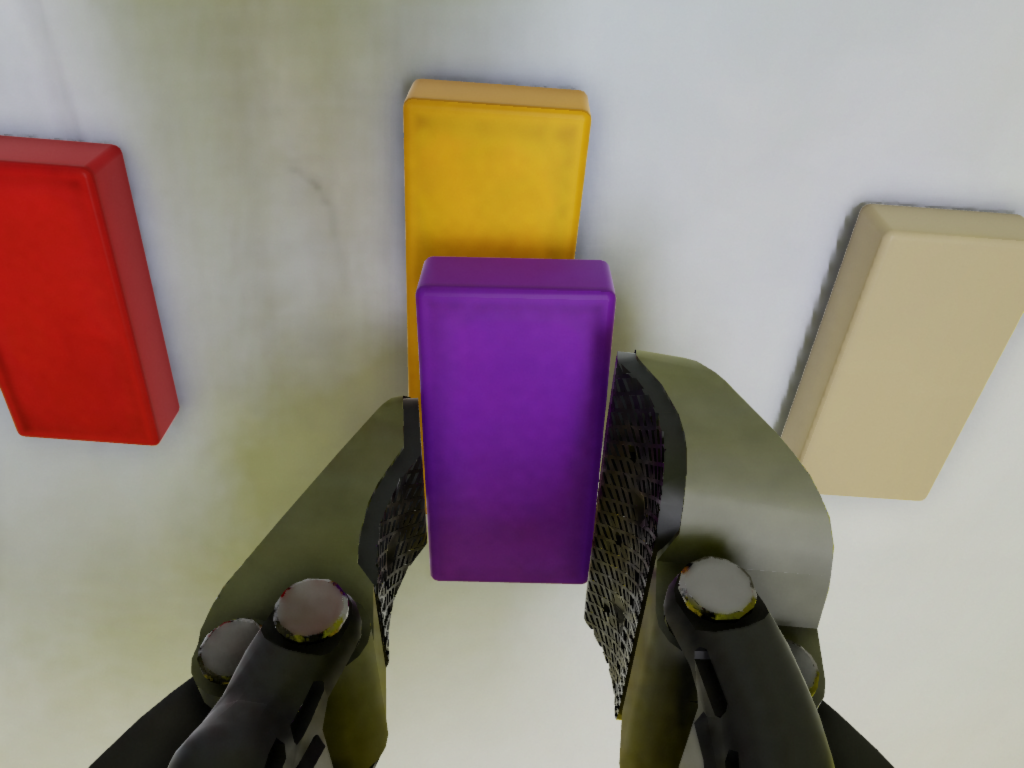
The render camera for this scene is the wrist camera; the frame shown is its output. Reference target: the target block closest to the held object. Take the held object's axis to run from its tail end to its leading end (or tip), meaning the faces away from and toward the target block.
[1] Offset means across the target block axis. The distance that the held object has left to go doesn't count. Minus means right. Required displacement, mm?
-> 5.9 mm

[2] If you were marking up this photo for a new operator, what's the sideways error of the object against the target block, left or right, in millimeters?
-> Right, 5.9 mm

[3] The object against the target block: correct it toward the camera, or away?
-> toward the camera

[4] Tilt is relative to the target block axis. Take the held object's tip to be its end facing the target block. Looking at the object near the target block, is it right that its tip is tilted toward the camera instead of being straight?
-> No

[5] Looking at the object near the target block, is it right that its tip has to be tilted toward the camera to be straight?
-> Yes

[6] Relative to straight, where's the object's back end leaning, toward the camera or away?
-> It's leaning toward the camera.

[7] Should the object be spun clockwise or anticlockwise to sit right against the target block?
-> clockwise

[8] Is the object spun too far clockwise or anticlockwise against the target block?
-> anticlockwise
